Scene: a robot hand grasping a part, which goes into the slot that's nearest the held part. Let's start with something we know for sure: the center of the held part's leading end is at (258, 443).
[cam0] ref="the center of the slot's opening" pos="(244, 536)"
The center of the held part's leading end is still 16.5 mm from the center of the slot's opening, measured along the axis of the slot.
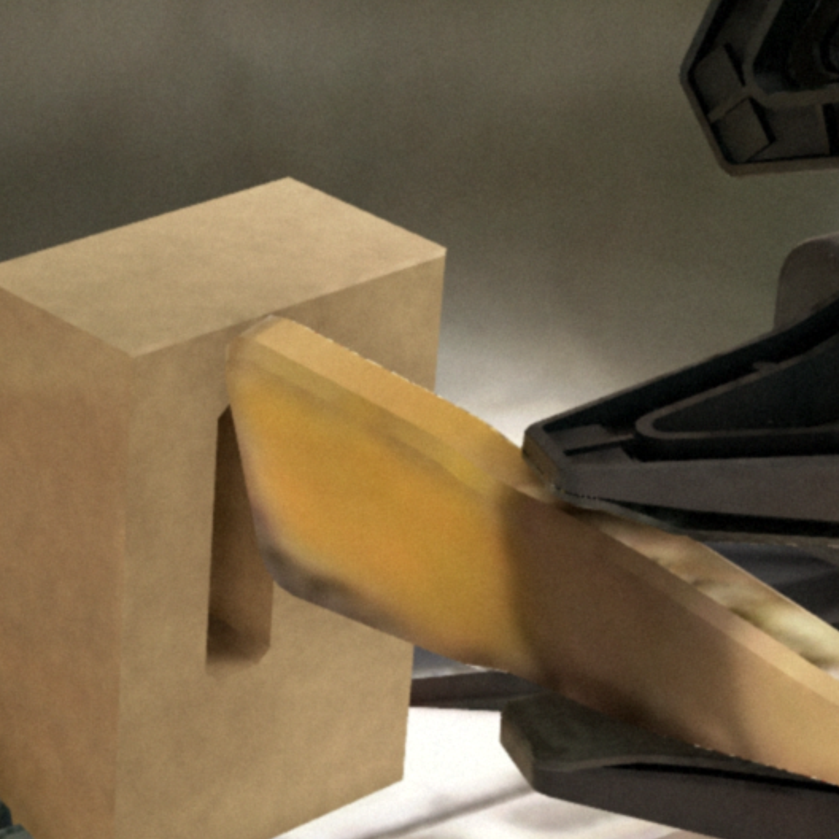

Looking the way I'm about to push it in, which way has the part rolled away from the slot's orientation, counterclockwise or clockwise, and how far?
Counterclockwise, 13.9°.

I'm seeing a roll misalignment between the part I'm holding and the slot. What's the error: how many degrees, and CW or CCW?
13.9° CCW

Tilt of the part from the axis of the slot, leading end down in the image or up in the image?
Down

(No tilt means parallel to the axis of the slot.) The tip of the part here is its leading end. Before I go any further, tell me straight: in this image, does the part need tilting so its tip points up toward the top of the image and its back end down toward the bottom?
Yes

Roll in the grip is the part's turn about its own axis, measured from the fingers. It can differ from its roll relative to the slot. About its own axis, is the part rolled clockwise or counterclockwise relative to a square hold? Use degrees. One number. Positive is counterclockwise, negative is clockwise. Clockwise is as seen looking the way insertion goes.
18.0

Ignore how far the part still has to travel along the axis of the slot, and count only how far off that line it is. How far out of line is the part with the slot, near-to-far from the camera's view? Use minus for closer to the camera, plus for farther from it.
-25 mm

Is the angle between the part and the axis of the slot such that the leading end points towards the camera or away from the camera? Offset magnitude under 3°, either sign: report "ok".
ok
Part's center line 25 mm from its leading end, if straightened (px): (415, 526)
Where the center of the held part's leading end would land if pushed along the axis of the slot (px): (161, 392)
